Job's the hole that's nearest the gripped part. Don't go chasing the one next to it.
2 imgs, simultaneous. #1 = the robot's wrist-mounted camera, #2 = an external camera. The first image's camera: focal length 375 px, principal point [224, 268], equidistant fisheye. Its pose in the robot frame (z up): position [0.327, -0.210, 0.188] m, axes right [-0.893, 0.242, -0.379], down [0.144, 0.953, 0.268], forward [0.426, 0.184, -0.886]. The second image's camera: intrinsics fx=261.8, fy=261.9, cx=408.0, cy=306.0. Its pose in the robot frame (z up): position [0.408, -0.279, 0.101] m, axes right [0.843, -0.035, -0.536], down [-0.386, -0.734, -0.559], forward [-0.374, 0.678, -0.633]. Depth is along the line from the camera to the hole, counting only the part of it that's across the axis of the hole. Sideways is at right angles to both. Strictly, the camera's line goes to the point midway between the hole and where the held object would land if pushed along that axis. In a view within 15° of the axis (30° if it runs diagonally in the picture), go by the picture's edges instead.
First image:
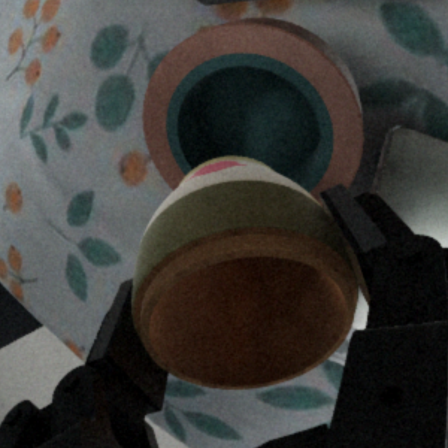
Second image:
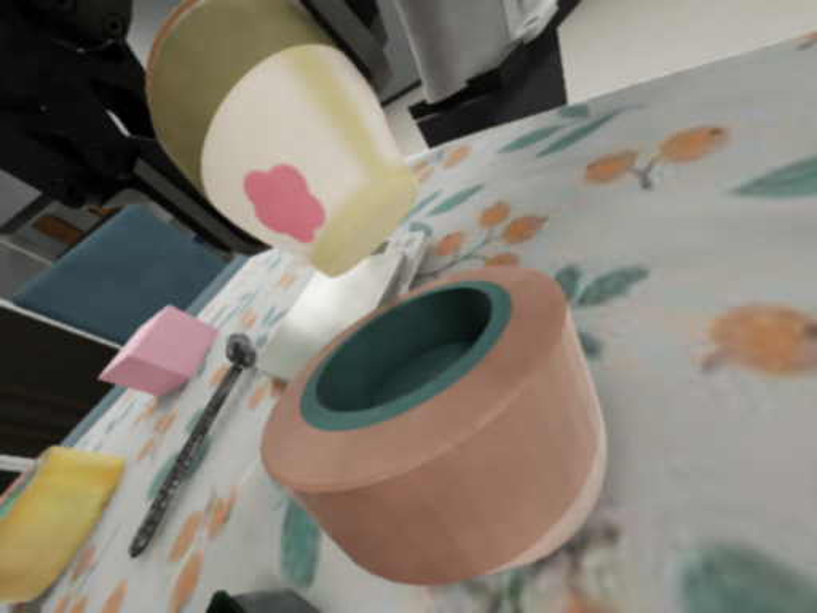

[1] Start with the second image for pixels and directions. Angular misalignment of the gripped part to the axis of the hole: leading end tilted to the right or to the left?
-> Right
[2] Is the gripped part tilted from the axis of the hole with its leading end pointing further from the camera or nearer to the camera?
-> Nearer
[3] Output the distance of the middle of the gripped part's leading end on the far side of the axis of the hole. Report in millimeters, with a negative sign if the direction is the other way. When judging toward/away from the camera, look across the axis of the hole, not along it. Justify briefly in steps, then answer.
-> The second image: leading end at [375, 235], hole at [399, 336]
The first image: leading end at [231, 208], hole at [246, 137]
Let g be the gap along the axis, d the offset away from the second image's camera, and s the offset to the right in the second image
s ≈ 8.8 mm
In the second image it looks 31.6 mm out along the axis: 0.93 g + 0.38 d - 0.02 s = 31.6
In the first image it looks 8.7 mm across the axis (right is positive): 0.97 d - 0.26 s = 8.7
Solving: g = 29.5 mm, d = 11.3 mm
Final answer: 11.3
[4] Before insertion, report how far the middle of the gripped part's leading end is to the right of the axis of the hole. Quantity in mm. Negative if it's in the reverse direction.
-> 8.8
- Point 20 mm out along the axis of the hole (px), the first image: [232, 158]
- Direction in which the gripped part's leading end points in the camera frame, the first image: [-0.07, -0.65, 0.75]
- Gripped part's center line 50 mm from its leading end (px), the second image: [259, 114]
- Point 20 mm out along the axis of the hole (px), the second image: [367, 280]
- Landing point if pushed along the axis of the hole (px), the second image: [417, 312]
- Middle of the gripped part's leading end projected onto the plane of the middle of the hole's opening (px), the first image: [250, 169]
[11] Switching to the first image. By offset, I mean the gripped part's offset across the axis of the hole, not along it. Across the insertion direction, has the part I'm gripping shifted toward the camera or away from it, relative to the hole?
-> It has shifted away from the camera.
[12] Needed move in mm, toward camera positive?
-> 11.9 mm
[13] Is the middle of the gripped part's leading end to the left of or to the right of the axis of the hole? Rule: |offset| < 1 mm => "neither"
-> Right
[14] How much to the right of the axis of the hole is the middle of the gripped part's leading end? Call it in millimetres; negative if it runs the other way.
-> 8.0
